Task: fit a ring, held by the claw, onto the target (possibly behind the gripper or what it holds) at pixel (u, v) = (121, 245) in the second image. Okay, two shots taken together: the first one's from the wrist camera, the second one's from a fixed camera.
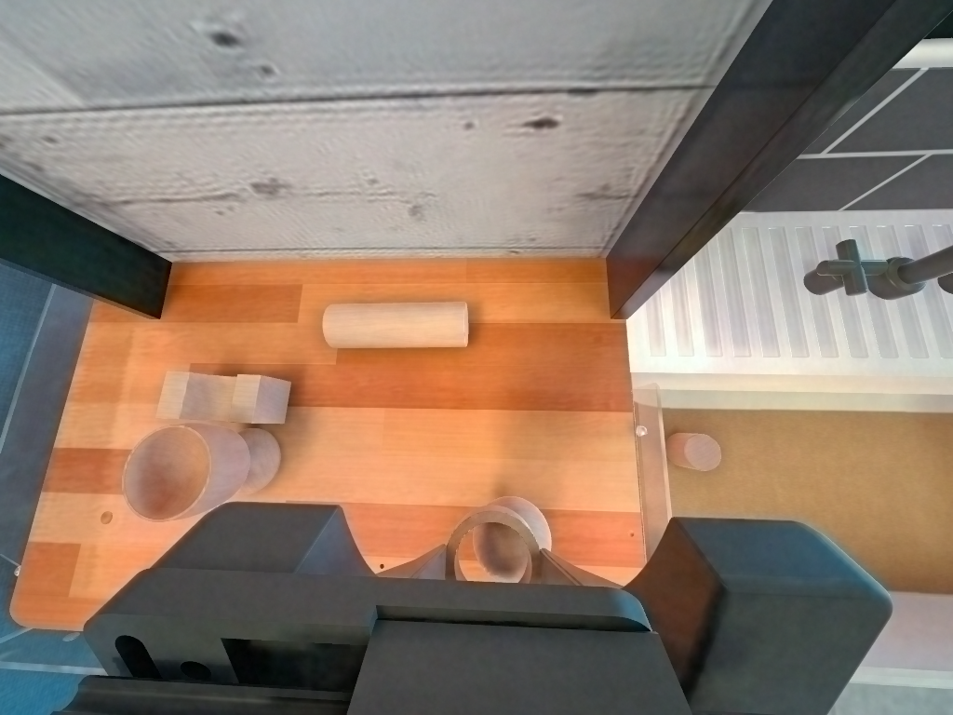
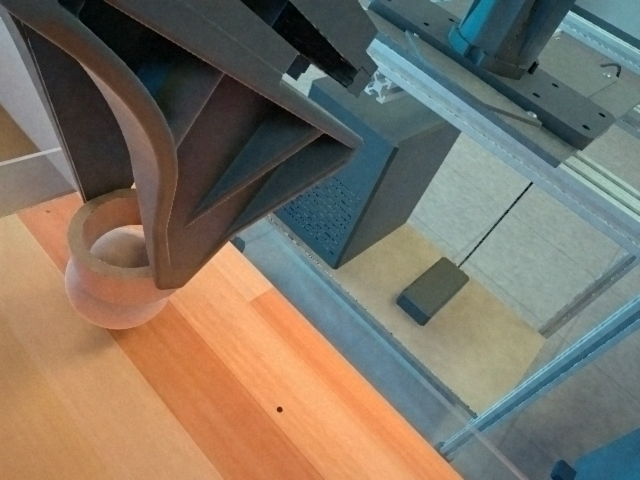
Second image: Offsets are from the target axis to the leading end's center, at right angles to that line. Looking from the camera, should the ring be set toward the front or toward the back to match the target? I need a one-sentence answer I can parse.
It should be set toward the back.

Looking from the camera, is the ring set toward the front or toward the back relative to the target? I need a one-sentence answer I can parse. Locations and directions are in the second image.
It is set toward the front.

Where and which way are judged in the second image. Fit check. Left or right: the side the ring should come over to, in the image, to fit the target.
Left

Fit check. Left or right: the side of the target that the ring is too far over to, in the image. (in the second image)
Right

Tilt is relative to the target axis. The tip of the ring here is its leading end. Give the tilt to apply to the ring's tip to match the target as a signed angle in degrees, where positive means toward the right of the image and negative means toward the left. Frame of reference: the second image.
-4°

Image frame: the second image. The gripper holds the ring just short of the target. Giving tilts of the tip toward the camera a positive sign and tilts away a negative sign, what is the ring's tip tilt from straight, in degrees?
-2°

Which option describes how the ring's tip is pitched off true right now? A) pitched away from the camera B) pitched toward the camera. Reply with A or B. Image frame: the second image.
A
